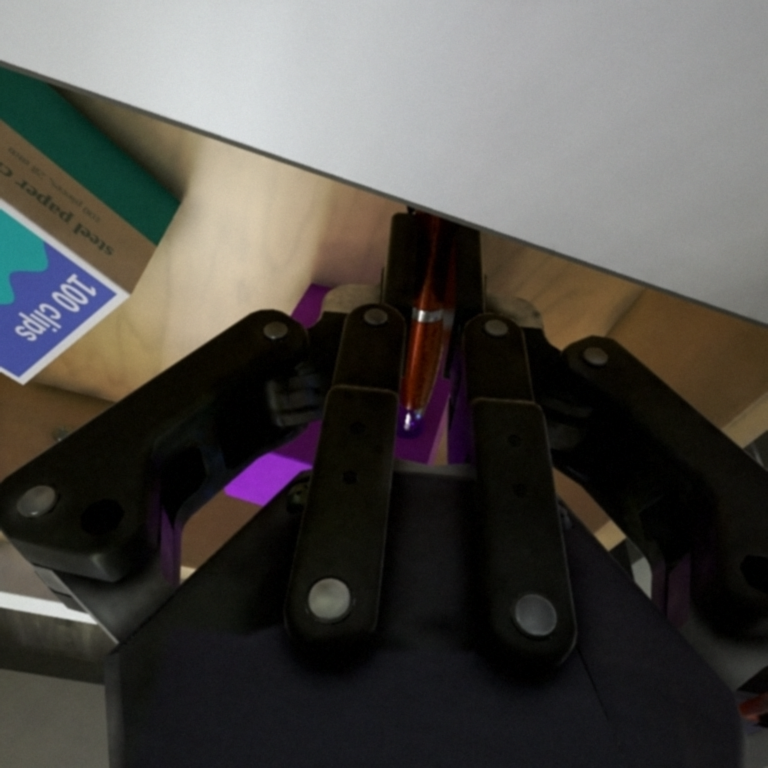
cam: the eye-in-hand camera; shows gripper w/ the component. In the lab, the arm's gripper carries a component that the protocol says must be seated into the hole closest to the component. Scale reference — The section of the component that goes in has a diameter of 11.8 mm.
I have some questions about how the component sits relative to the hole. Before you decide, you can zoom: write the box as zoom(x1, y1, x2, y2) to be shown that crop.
zoom(330, 320, 490, 480)
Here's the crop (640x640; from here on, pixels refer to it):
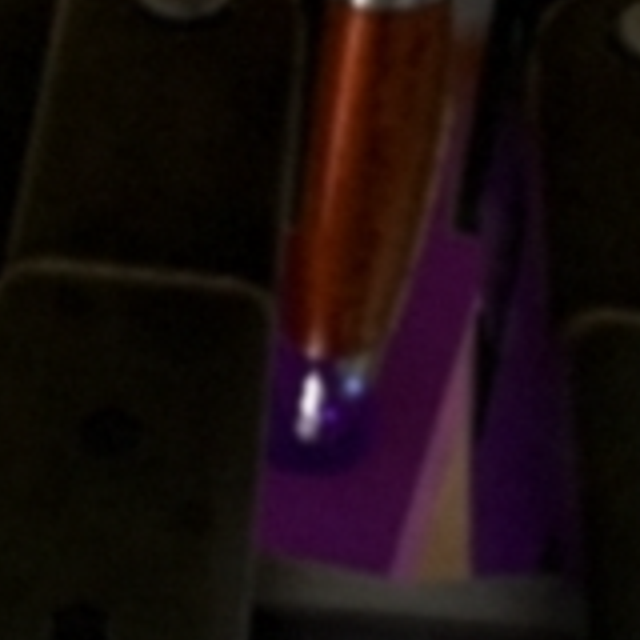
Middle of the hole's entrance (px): [310, 419]
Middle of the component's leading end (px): [316, 429]
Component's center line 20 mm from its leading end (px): [339, 272]
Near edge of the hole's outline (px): [302, 475]
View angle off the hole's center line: 39°
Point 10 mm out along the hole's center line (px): [321, 344]
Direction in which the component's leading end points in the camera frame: [-0.06, 0.67, 0.74]

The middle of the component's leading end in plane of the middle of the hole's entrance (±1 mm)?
No
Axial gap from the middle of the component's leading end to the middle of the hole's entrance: 4.5 mm
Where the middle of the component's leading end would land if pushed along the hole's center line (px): [311, 462]

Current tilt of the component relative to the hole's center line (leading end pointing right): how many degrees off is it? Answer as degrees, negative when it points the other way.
0

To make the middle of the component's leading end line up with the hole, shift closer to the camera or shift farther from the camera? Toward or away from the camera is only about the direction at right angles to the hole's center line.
Farther

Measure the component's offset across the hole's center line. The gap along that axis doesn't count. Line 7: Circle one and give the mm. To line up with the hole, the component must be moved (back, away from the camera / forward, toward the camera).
Back, away from the camera, 4.6 mm
